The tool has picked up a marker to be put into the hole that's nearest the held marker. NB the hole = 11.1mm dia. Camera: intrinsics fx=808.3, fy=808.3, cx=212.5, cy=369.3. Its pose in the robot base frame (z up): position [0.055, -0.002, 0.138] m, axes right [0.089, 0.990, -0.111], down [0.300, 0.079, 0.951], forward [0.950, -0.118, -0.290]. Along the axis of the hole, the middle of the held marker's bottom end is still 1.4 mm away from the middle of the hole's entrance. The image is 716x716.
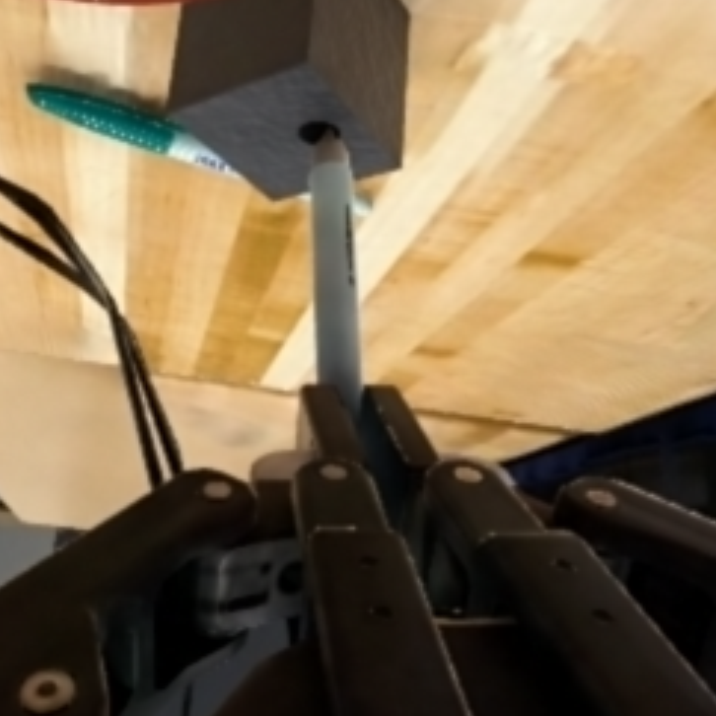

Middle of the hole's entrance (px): (318, 133)
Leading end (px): (328, 128)
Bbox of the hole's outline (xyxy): [297, 120, 340, 145]
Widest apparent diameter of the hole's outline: 43 px
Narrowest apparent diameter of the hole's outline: 25 px
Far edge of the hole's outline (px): (317, 145)
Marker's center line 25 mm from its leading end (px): (332, 209)
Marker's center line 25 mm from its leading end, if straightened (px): (321, 216)
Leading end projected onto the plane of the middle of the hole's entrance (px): (329, 123)
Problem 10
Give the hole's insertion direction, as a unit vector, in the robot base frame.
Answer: [0.00, 0.00, -1.00]
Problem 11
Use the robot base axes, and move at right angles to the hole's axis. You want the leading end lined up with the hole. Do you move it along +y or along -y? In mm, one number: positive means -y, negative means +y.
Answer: 2.5
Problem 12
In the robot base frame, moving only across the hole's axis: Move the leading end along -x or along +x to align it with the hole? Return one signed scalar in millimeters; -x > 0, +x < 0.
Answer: -4.5
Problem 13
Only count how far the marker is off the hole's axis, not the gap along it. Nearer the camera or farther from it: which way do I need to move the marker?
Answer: Farther from it.
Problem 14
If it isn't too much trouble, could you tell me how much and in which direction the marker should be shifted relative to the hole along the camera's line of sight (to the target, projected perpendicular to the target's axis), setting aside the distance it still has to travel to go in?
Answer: 4.5 mm away from the camera
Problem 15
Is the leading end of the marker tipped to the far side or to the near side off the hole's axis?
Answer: Far side
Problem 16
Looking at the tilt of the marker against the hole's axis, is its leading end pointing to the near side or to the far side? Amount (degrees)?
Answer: 8° to the far side
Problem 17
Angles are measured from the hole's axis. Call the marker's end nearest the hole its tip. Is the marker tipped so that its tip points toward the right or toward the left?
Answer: Its tip points toward the left.
